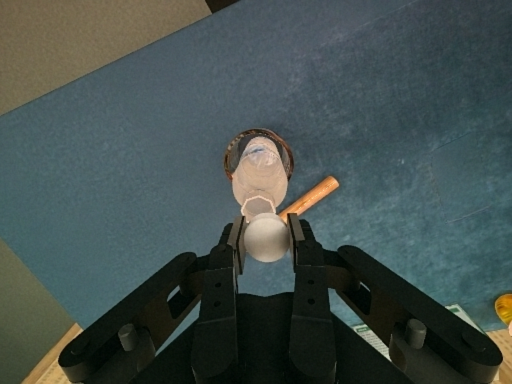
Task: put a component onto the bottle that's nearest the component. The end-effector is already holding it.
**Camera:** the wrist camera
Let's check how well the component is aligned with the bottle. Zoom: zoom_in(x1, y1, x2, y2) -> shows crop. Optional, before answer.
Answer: zoom_in(210, 190, 330, 310)
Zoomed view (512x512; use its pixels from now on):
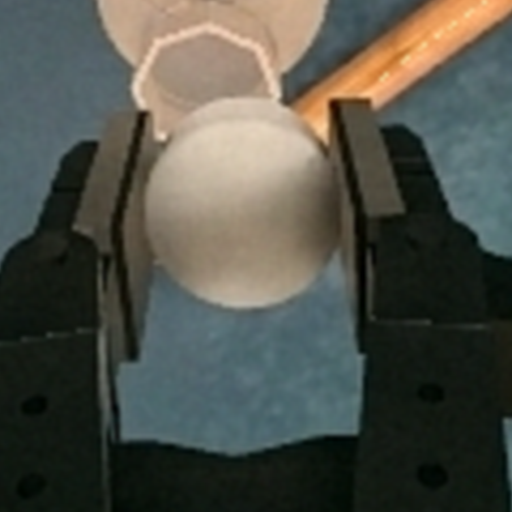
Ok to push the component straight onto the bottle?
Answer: No. Swing the component's back end 15 deg away from the camera, pivoting on its leading end. Move the component 6.5 mm left and 14.2 mm towards the camera. Then push it straight on.
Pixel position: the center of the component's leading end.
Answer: x=243, y=186
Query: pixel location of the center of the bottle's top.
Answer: x=205, y=92
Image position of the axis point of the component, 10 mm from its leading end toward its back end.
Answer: x=243, y=206
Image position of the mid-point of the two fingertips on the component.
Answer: x=242, y=172
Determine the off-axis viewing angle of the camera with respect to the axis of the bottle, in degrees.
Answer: 26 deg
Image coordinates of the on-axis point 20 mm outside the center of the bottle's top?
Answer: x=202, y=152
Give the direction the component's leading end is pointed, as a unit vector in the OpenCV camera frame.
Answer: [0.06, -0.11, 0.99]
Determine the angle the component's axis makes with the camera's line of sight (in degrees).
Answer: 17 deg
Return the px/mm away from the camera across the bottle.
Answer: 5.4
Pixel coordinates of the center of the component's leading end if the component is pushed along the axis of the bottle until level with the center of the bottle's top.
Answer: x=243, y=167
